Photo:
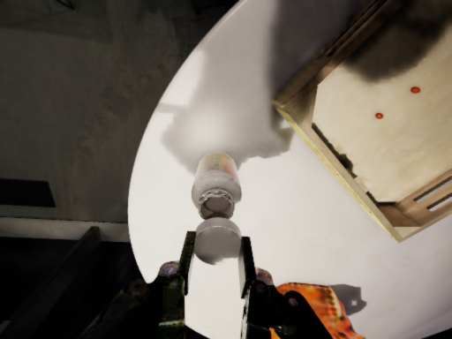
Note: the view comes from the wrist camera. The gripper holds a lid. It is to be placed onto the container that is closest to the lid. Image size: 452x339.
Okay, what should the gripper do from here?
Tilt the lid's back end 5° further from the camera, pivoting on its leading end. Move the lid 0.0017 m to the left and 0.0036 m nearer to the camera. Then guide it straight on.
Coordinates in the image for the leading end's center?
(217, 237)
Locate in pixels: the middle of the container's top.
(216, 210)
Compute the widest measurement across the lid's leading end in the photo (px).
47
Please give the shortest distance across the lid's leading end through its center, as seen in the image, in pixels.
38
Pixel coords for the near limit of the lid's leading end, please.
(218, 217)
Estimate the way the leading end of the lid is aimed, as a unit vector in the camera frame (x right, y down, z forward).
[-0.02, -0.36, 0.93]
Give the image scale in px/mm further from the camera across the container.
0.8
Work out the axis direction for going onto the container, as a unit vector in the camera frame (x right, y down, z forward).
[-0.03, -0.43, 0.90]
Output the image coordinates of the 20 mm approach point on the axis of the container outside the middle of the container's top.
(216, 225)
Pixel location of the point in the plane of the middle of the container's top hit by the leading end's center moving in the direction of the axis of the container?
(218, 213)
